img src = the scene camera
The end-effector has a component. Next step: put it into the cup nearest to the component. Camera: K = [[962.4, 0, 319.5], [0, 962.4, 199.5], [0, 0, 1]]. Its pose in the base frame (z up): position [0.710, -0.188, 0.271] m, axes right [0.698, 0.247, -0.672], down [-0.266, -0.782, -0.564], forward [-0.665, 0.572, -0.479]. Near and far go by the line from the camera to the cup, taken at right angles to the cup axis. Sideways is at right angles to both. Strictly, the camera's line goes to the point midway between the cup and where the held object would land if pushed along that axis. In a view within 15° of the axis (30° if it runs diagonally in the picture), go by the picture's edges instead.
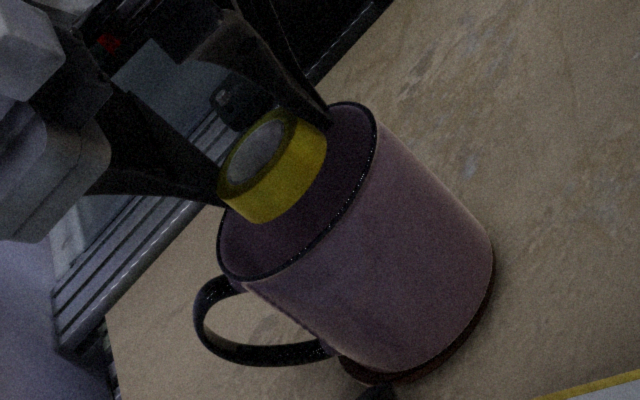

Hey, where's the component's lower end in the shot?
(285, 176)
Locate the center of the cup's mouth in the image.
(293, 188)
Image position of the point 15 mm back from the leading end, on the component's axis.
(259, 155)
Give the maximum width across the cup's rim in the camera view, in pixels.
206 px
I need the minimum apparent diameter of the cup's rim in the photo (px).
93 px
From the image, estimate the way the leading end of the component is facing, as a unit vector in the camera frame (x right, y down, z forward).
[0.68, 0.57, 0.46]
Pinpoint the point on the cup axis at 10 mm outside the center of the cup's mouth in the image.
(276, 174)
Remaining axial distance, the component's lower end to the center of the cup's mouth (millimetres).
4.7 mm
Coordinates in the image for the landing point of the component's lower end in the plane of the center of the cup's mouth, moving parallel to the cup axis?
(293, 183)
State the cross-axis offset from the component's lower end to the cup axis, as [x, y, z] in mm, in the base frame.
[1.3, -3.3, 0.0]
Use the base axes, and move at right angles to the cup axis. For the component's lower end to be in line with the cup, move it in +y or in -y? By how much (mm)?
-y, 3.3 mm
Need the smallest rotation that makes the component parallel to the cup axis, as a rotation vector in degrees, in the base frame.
[1, 1, 0]
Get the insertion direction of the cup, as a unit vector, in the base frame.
[0.00, 0.00, -1.00]
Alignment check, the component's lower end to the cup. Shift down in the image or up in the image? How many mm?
down, 1.6 mm
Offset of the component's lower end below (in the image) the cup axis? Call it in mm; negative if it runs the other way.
-1.6
